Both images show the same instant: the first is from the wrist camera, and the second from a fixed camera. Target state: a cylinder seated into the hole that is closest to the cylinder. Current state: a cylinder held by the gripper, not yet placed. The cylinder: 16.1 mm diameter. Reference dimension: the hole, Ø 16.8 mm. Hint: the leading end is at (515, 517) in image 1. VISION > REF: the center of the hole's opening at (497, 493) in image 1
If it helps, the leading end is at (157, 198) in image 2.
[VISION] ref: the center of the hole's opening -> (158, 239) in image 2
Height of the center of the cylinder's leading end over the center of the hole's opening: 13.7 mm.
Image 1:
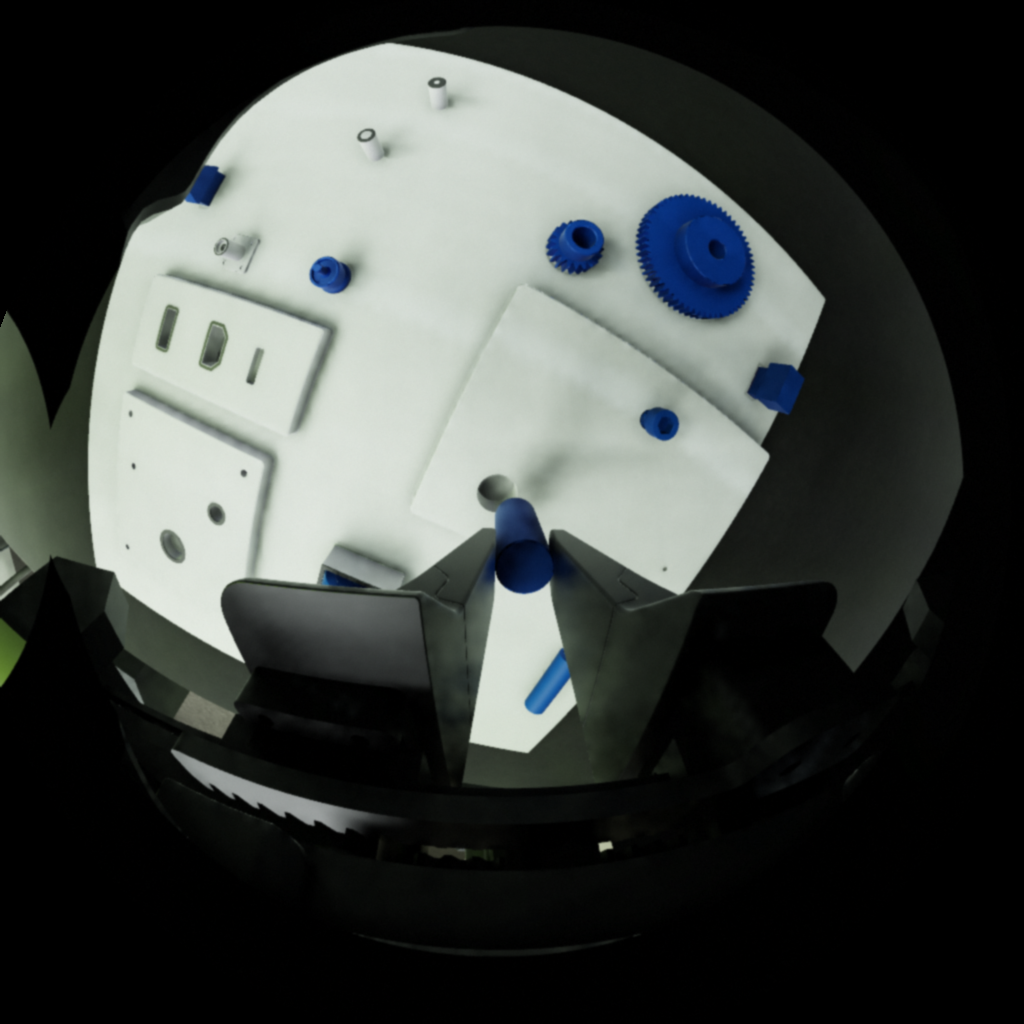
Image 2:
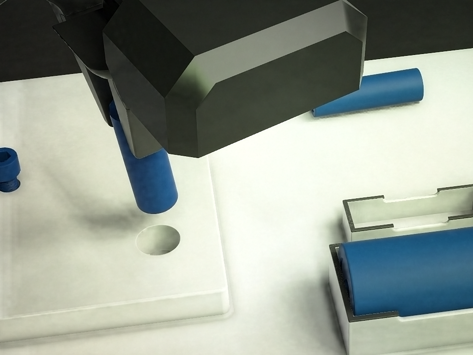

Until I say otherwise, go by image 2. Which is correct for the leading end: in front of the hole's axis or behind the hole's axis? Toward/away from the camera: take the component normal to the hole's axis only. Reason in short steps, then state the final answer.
Image 2: leading end at (157, 198), hole at (158, 239)
Image 1: leading end at (515, 517), hole at (497, 493)
Let g be the gap along the axis, d the offset away from image 2's camera, and s the offset to the right in image 2
s ≈ 1.9 mm
In image 2 it looks 15.3 mm out along the axis: 0.73 g + 0.68 d = 15.3
In image 1 it looks 5.3 mm across the axis (right is positive): 0.83 d - 0.56 s = 5.3
Solving: g = 13.8 mm, d = 7.7 mm
So: Behind
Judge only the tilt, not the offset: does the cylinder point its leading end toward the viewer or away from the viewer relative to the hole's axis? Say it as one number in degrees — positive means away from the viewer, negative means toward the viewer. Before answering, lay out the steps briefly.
If it were straight, the cylinder would be seen about 49° from end-on
It's seen about 44° from end-on
Its tail end leans 49 - 44 = 5° toward the viewer, so its leading end points away from the viewer
So: 5
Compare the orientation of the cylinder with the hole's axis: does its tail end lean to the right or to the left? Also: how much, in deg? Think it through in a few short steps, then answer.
Leading end at (157, 198)
20 mm back along its center line: (147, 162)
If it were straight, that would be at (151, 158)
The difference has a component of 5.1 px to the left
At about 2.73 px/mm, that's 5.1 / 2.73 = 1.9 mm
Its tail end leans asin(1.9 / 20) = 5° that way, so its leading end points to the right
So: 5° left
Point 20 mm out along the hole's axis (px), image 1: (500, 512)
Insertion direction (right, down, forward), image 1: [-0.10, -0.38, 0.92]
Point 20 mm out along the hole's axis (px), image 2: (152, 200)
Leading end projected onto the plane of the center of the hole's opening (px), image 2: (161, 225)
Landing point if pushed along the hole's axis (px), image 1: (511, 504)
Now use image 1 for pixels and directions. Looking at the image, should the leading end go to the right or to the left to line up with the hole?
Left
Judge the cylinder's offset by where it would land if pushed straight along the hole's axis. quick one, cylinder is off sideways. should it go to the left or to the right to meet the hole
to the left
